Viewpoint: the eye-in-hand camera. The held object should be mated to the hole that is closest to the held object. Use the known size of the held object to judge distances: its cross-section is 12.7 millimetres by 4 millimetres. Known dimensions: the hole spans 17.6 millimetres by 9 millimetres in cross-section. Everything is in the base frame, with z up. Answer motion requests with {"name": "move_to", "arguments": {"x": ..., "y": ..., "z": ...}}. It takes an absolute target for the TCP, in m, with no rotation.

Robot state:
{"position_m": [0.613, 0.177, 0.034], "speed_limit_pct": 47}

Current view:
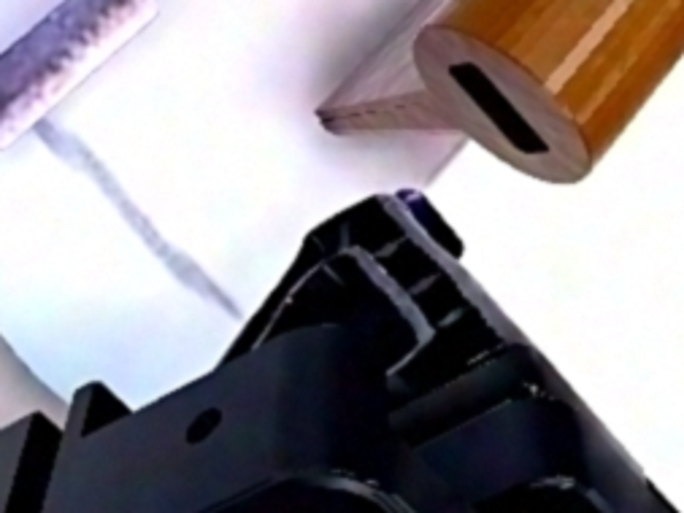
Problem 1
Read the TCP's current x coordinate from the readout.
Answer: 0.613
